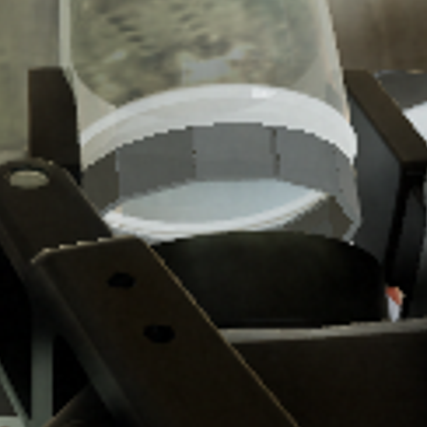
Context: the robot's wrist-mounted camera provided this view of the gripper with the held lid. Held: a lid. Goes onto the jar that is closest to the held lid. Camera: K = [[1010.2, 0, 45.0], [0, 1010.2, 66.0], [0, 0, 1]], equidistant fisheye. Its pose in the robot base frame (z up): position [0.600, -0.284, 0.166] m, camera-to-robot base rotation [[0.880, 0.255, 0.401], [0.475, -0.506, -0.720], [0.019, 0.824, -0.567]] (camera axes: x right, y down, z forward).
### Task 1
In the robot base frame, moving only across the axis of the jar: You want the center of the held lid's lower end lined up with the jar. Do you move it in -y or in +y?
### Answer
+y
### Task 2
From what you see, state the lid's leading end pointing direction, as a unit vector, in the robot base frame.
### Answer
[0.01, -0.01, -1.00]
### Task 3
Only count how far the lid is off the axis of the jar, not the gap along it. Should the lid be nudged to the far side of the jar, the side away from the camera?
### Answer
No
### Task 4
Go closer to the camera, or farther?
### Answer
Closer.
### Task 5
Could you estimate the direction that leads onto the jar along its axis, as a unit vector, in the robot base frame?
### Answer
[0.00, 0.00, -1.00]
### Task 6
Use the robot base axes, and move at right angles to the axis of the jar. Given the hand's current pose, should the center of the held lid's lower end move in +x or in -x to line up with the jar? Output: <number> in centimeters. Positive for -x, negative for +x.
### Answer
0.2
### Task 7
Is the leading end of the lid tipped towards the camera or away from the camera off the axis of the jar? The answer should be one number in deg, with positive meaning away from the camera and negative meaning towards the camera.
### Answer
1
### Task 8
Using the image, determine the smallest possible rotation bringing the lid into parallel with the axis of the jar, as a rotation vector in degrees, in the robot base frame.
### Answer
[1, 1, 0]
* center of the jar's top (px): (216, 244)
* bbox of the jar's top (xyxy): [74, 176, 357, 296]
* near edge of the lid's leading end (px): (213, 231)
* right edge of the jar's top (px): (359, 226)
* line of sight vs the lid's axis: 68 deg
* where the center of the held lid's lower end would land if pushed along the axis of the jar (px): (215, 253)
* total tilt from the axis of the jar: 1 deg
